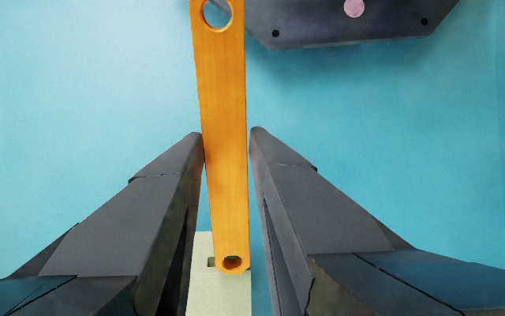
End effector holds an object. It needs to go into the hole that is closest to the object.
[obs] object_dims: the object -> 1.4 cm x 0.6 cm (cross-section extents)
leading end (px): [233, 269]
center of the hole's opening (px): [223, 261]
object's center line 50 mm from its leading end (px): [226, 166]
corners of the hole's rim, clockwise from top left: [207, 256], [240, 255], [240, 265], [206, 267]
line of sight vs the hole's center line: 50°
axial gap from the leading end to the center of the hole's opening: 2.1 mm
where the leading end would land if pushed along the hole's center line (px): [233, 273]
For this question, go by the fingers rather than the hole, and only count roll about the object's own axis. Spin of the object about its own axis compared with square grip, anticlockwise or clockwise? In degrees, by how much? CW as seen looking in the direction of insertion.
clockwise, 3°
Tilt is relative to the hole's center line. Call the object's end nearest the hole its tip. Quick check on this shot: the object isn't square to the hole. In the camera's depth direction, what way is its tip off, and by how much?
Away from the camera, 7°
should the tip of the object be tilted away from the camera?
no
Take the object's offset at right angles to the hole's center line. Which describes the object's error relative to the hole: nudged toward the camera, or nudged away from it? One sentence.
It's nudged toward the camera.
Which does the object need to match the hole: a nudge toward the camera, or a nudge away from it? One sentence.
It needs a nudge away from the camera.
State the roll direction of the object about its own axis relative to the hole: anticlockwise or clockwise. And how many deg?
0°
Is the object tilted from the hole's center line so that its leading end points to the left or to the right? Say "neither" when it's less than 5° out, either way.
neither
